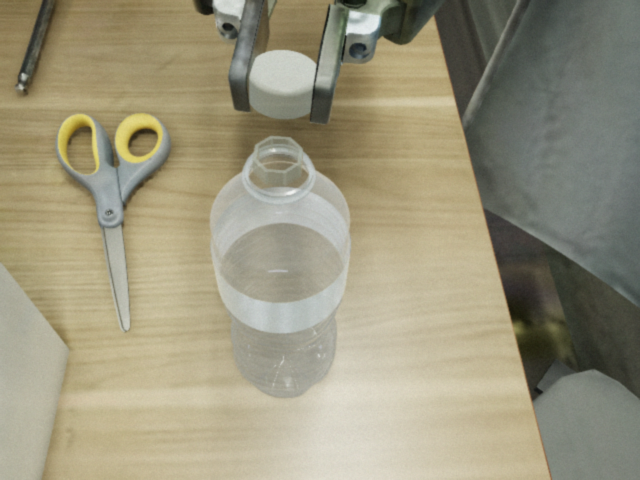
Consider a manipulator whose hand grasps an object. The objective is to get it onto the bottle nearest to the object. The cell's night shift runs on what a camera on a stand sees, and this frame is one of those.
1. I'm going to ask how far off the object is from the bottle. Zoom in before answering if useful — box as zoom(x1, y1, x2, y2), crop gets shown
zoom(180, 40, 330, 190)
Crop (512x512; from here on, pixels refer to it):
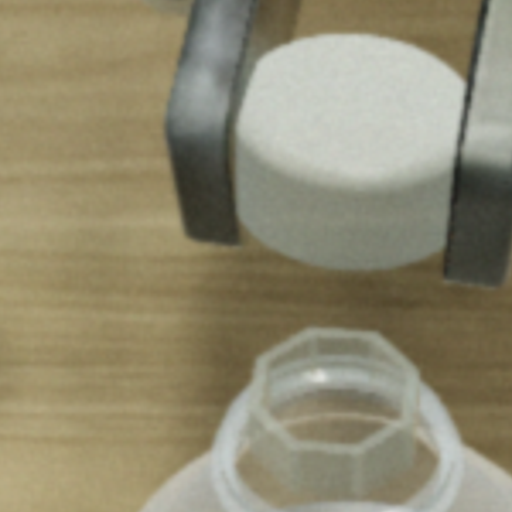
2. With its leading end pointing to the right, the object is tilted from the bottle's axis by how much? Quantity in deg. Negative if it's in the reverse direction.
-3
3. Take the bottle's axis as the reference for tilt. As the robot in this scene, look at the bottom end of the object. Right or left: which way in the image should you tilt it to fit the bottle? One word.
right
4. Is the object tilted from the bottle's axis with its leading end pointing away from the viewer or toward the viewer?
toward
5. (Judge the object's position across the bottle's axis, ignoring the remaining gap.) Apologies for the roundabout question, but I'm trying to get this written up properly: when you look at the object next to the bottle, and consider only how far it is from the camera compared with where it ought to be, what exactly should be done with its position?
Move it closer to the camera
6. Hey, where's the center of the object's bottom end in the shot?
(351, 192)
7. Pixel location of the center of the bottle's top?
(334, 389)
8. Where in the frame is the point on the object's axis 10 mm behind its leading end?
(355, 111)
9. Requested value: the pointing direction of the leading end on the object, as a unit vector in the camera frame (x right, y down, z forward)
[-0.09, 0.62, 0.78]
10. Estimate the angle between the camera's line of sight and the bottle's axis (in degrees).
43°
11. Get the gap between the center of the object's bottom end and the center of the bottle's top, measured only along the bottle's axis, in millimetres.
23.8 mm
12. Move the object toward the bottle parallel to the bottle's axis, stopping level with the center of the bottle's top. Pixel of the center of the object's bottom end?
(354, 350)
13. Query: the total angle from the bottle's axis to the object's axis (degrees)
5°
